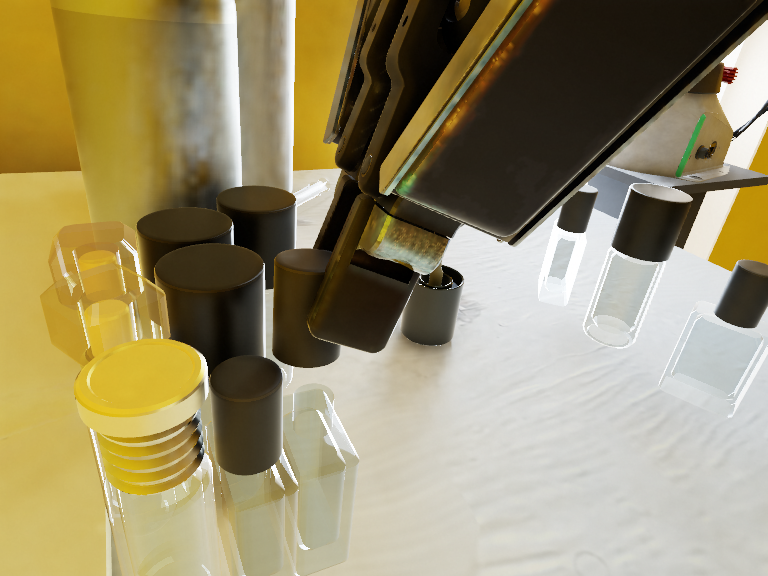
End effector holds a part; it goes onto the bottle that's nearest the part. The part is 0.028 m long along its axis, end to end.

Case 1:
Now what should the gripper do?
Swing the part's rear end 7° toward the viewer, pivoting on its leading end. Shift the part 0.0026 m to the right and 0.0016 m away from the viewer. Then guide it straight on.

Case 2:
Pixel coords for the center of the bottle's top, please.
(313, 396)

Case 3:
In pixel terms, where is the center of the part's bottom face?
(306, 350)

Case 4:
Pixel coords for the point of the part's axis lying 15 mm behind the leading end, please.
(309, 302)

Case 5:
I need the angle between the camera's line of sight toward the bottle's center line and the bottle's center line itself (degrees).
49

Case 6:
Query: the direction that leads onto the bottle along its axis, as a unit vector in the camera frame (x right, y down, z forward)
[-0.10, 0.87, 0.48]

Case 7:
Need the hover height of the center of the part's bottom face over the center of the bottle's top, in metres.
0.0185

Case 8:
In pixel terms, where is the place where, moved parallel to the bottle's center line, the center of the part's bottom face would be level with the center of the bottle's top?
(305, 400)
